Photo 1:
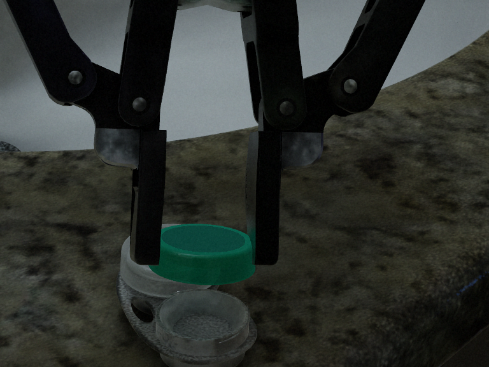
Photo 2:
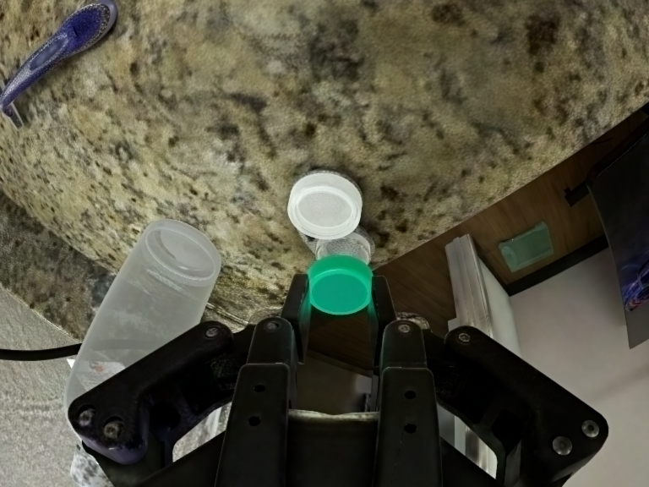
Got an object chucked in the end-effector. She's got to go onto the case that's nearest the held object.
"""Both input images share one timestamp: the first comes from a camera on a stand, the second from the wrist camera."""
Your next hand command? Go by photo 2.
Tilt the object's rear end 3° to the left and 12° further from the camera, pivoting on its leading end. Move the object 1.7 mm further from the camera. Then guide it straight on.
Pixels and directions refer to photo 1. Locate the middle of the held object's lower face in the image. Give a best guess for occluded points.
(201, 266)
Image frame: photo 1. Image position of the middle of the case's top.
(202, 313)
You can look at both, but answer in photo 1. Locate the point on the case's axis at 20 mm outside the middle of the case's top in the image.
(202, 255)
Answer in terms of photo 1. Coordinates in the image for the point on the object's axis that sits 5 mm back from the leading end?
(202, 250)
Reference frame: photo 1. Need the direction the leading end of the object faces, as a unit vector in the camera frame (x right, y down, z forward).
[-0.06, 0.96, 0.29]
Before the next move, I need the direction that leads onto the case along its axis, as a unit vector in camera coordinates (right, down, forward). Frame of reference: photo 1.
[-0.02, 0.87, 0.48]
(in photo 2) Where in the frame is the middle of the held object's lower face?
(339, 280)
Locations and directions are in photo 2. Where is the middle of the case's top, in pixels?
(342, 257)
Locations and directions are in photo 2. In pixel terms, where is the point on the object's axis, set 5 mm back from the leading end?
(339, 288)
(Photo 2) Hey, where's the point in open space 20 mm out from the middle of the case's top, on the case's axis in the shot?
(339, 291)
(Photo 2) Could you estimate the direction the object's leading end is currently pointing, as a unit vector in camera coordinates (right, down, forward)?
[0.06, -0.59, 0.80]
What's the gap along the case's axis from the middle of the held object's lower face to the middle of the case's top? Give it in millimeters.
15.1 mm
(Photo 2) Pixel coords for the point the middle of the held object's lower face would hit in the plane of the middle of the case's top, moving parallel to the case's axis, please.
(342, 255)
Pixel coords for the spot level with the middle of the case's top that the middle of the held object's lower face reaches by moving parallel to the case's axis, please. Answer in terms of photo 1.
(201, 310)
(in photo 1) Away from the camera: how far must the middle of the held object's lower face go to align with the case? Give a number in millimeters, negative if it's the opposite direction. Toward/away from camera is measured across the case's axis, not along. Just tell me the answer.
-1.7
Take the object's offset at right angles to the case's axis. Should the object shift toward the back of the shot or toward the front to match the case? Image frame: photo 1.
Toward the front
